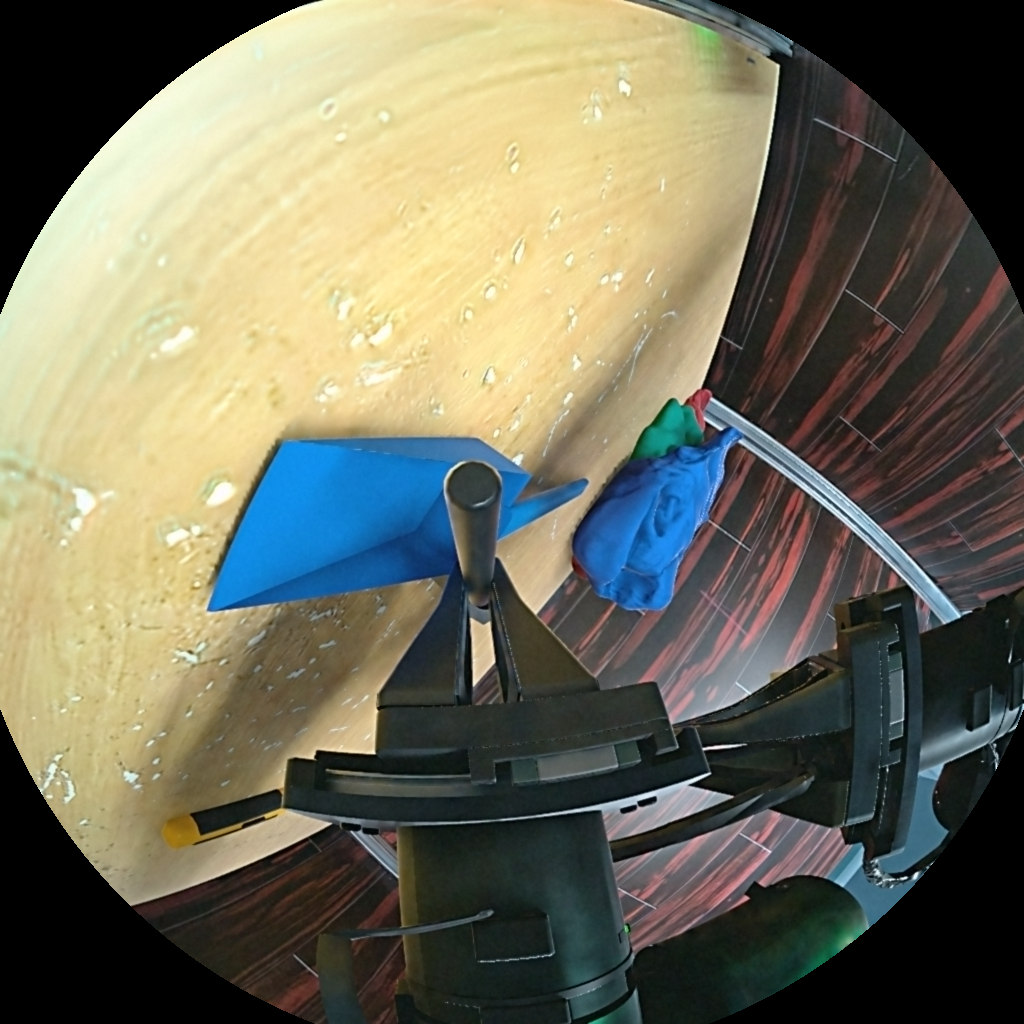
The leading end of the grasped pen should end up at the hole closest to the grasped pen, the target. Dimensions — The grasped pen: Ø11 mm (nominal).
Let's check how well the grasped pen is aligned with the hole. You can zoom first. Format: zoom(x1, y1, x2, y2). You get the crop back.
zoom(440, 550, 540, 650)
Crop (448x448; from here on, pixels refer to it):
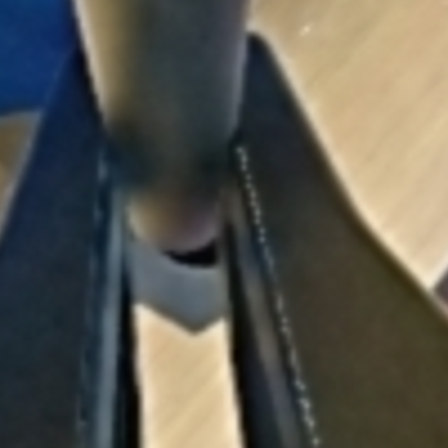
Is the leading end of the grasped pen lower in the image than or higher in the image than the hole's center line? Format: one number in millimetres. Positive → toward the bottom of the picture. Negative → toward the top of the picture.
-1
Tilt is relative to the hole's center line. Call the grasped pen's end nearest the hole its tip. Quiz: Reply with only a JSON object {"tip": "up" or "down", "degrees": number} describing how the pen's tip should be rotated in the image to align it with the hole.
{"tip": "up", "degrees": 11}
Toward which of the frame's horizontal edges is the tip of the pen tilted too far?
Toward the bottom edge
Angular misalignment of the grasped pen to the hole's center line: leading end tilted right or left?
Left
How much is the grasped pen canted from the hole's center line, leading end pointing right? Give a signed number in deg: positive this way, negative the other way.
-5
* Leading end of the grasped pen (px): (177, 204)
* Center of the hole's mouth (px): (193, 209)
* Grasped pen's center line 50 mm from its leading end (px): (170, 96)
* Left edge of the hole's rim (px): (127, 208)
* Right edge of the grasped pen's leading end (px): (228, 206)
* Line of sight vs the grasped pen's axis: 10°
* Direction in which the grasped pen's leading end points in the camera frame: [-0.07, 0.38, 0.92]
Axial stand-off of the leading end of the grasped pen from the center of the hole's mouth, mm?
Hard to tell when looking along the axis: roughly 0 to 16 mm. A look from the side would settle it.
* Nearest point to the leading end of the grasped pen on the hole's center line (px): (186, 211)
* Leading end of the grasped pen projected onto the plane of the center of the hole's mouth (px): (185, 203)
